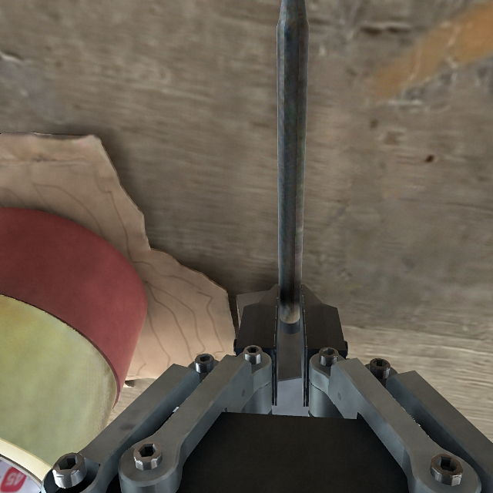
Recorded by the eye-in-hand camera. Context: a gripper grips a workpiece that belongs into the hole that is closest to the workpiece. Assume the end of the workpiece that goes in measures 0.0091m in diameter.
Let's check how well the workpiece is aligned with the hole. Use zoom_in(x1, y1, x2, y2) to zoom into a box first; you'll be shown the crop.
zoom_in(210, 260, 340, 390)
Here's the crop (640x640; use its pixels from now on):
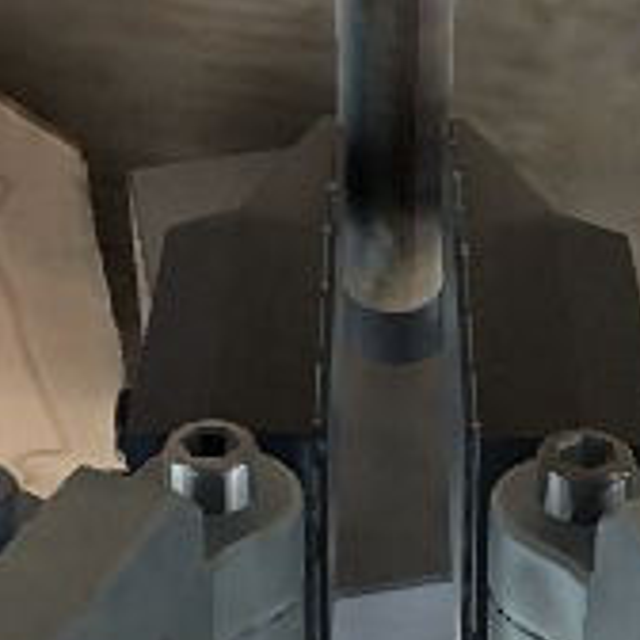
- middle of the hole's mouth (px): (397, 322)
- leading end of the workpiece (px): (392, 284)
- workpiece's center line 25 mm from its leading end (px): (395, 60)
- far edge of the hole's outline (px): (397, 280)
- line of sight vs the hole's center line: 40°
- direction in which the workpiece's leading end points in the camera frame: [0.05, 0.82, 0.58]
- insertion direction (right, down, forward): [0.05, 0.77, 0.64]
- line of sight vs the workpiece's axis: 46°
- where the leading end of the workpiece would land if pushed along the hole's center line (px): (391, 353)
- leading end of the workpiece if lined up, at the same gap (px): (398, 253)
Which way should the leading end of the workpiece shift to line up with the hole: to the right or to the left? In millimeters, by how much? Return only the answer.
right, 0.5 mm
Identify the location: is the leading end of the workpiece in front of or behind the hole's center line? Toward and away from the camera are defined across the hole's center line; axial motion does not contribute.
in front
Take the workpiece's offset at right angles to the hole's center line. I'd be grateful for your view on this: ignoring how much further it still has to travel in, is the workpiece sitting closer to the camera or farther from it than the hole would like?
closer
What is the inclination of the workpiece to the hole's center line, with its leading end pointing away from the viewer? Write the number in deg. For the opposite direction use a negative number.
-5
